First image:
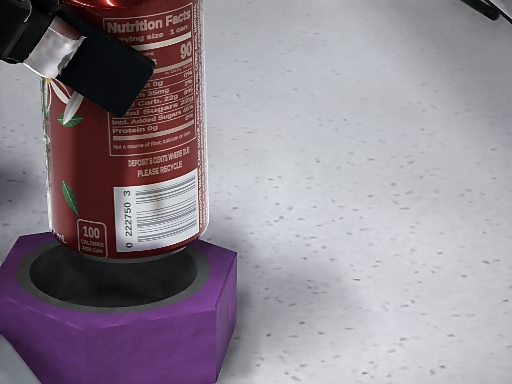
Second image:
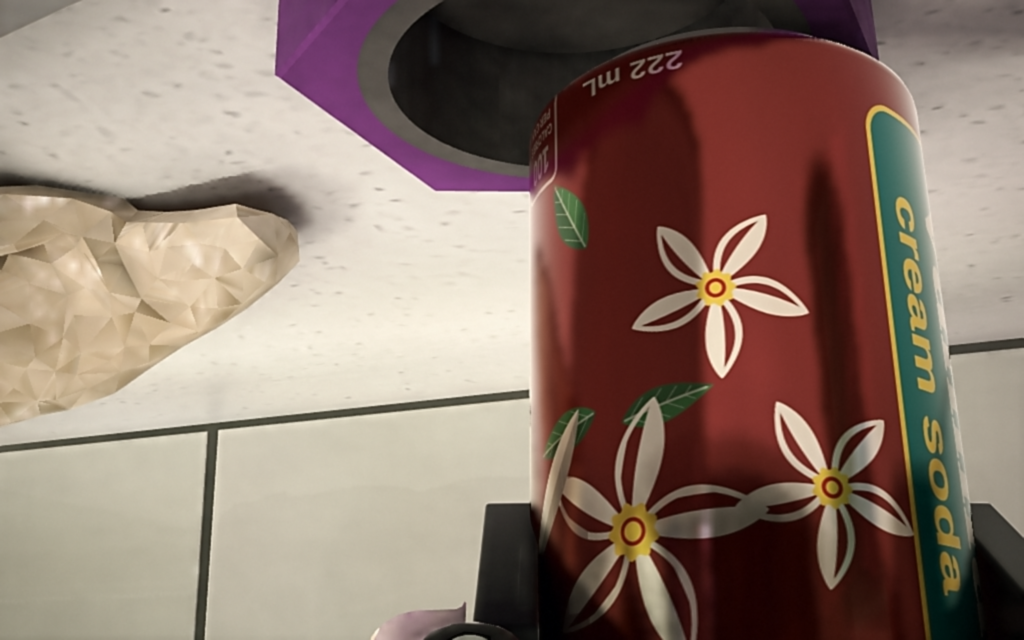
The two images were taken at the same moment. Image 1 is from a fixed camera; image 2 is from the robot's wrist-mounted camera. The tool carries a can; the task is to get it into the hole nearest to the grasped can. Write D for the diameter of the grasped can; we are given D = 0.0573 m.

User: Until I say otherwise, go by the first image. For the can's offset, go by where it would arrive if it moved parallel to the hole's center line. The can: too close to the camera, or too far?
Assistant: Too far

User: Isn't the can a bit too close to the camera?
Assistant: No

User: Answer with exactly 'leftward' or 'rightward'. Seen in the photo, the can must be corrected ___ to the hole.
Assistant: leftward

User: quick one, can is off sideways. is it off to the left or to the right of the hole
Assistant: to the right

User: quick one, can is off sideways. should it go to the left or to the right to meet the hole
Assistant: to the left

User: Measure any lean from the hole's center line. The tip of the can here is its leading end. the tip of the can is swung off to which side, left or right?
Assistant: right
